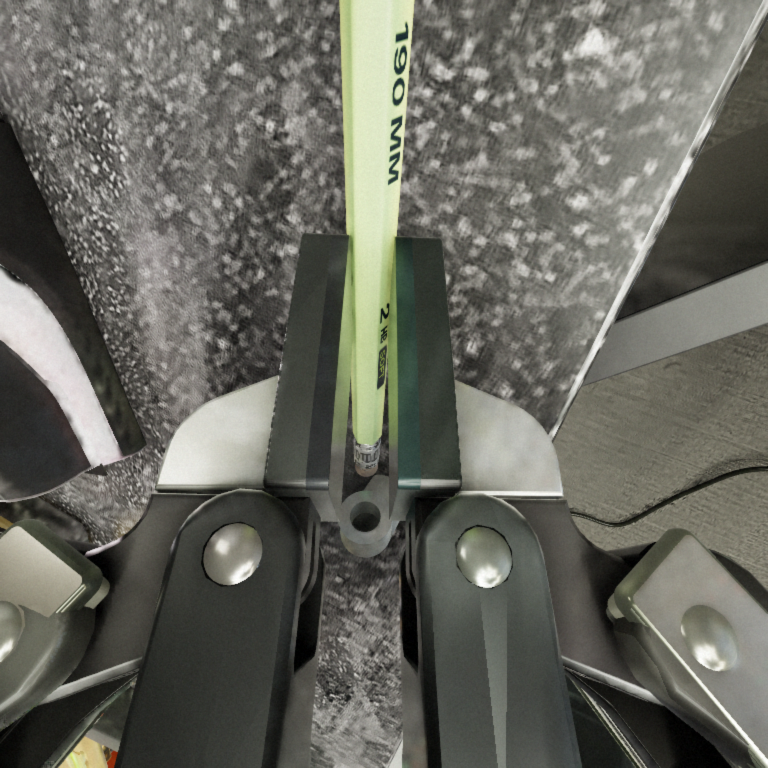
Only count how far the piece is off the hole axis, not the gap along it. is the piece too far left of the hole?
no

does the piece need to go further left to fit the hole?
yes

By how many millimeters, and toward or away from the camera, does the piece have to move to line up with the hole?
9.4 mm toward the camera.

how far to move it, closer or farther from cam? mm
closer, 9.4 mm

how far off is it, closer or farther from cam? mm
farther, 9.4 mm
